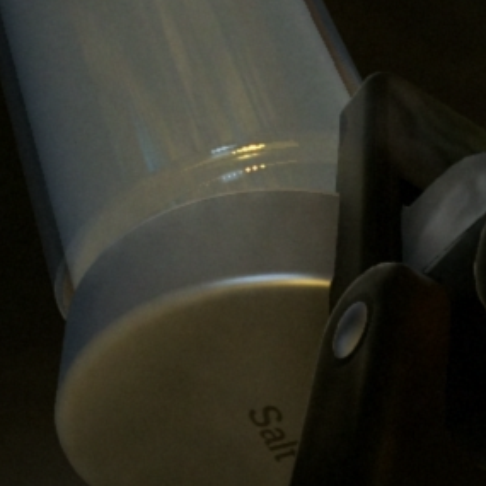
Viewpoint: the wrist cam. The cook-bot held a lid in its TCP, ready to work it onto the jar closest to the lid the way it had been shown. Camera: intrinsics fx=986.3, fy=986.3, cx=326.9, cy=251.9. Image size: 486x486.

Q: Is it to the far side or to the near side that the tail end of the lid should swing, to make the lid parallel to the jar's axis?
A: Far side

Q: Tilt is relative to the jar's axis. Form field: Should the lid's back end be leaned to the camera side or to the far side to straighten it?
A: The back end should be leaned 17° to the far side.

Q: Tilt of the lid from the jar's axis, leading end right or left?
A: Right

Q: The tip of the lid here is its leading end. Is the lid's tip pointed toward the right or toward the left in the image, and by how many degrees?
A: Toward the right, 12°

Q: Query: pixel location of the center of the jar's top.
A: (247, 271)

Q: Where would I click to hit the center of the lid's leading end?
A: (270, 335)

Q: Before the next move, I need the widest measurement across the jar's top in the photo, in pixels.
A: 363

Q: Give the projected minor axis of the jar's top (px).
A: 178

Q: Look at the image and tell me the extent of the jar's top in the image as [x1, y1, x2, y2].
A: [66, 153, 412, 363]

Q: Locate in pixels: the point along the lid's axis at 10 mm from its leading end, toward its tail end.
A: (274, 407)

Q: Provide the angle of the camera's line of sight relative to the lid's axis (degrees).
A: 49

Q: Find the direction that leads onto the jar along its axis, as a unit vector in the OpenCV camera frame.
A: [-0.34, -0.81, 0.48]

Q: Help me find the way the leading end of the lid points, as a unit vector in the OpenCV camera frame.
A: [-0.09, -0.70, 0.71]

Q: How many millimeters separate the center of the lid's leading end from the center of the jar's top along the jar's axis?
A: 9 mm

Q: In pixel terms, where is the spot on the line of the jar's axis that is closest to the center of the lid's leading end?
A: (271, 335)

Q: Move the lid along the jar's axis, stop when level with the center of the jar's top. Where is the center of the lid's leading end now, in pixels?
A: (246, 270)
